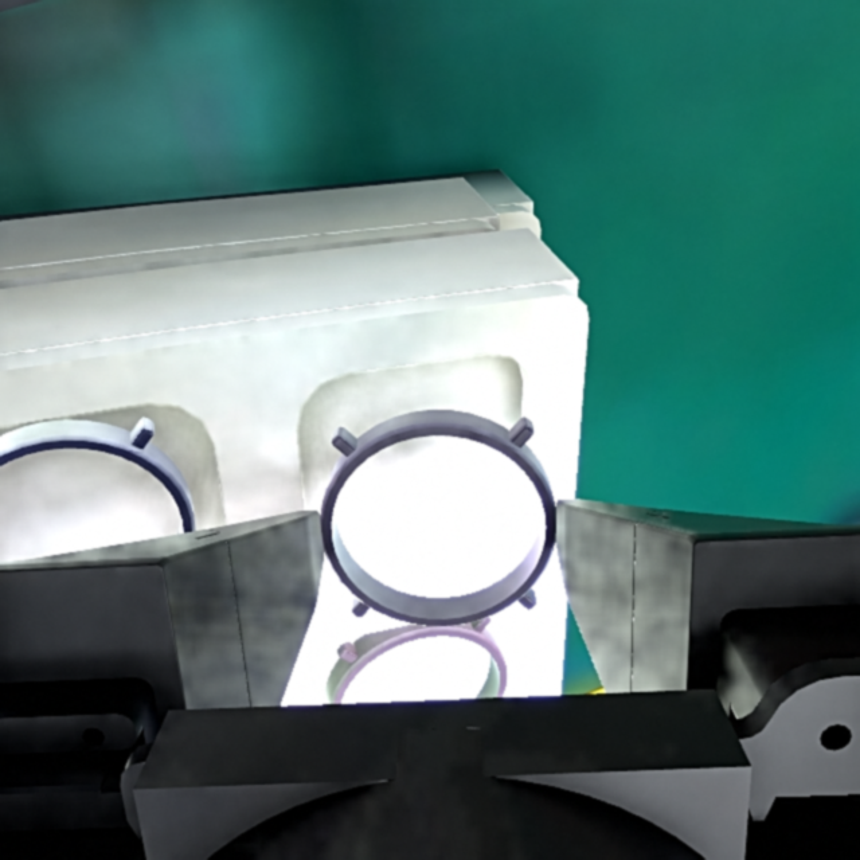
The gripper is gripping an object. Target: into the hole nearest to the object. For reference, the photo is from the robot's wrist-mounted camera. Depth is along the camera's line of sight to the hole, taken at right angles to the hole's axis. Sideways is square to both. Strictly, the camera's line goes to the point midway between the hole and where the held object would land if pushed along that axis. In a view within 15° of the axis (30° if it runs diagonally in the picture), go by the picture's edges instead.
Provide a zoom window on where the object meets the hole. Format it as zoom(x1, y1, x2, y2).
zoom(220, 180, 690, 650)
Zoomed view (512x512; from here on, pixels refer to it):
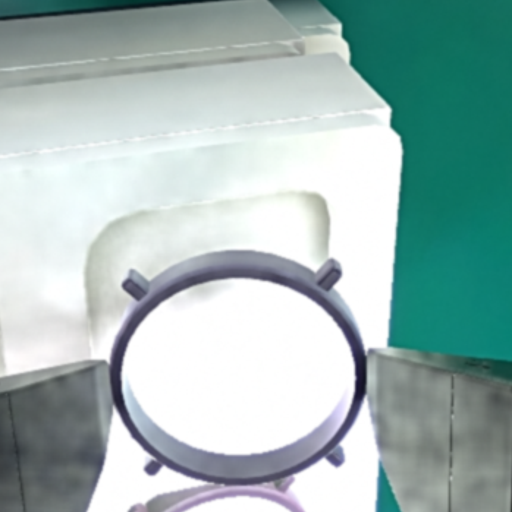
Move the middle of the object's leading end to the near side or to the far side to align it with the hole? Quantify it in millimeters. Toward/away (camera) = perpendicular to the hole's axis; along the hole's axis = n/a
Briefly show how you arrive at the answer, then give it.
Leading end at x=238, y=361, hole at x=217, y=319
Gap along the axis ≈ 13.4 mm
Pushed straight in, it lands at x=218, y=322
Its miss has a component of 3.4 px to the far side
Scale that way ≈ 4.08 px/mm
Offset = 3.4 / 4.08 = 0.8 mm
Final answer: near side, 0.8 mm
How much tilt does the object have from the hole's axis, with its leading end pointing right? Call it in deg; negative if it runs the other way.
+13
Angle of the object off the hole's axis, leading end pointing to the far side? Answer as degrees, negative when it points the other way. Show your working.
Leading end at x=238, y=361
10 mm back along its center line: x=238, y=390
If it were straight, that would be at x=254, y=394
The difference has a component of 8.6 px to the near side
At about 4.28 px/mm, that's 8.6 / 4.28 = 2.0 mm
Its tail end leans asin(2.0 / 10) = 12° that way, so its leading end points to the far side
Final answer: +12
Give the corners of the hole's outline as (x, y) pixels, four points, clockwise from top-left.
x=76, y=217, x=347, y=179, x=333, y=400, x=98, y=446
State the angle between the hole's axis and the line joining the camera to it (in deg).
37°
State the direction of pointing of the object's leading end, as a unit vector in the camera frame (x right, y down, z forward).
[0.01, -0.43, 0.90]
